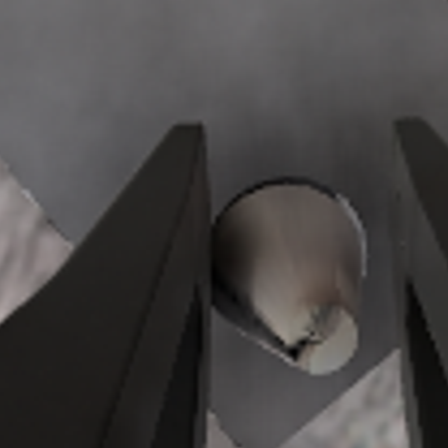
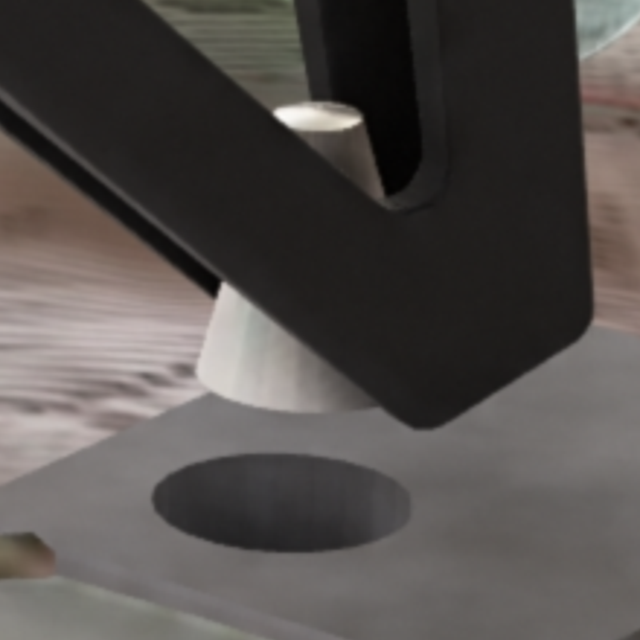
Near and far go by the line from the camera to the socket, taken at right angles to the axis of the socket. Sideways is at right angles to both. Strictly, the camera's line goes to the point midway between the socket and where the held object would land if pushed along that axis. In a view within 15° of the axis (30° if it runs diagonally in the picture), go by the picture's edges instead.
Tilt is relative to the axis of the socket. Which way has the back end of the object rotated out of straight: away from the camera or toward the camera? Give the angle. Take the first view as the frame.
Away from the camera, 2°
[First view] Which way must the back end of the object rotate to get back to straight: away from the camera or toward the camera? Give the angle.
Toward the camera, 2°
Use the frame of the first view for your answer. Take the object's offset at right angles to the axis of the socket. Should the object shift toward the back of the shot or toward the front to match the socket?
Toward the back
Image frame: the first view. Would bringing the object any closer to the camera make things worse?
Yes
